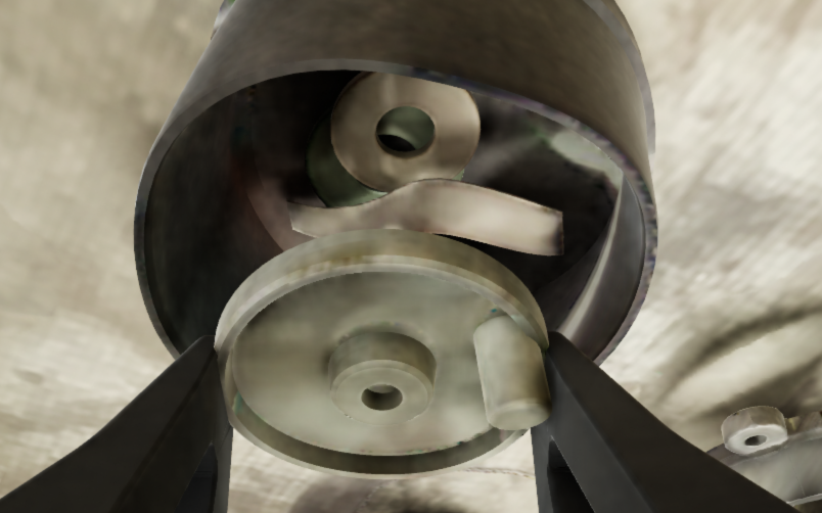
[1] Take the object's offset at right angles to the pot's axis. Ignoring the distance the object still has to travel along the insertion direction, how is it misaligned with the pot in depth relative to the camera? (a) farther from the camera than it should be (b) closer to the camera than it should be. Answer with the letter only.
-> a
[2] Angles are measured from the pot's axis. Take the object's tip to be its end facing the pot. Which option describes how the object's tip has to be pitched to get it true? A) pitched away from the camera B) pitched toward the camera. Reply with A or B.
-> A
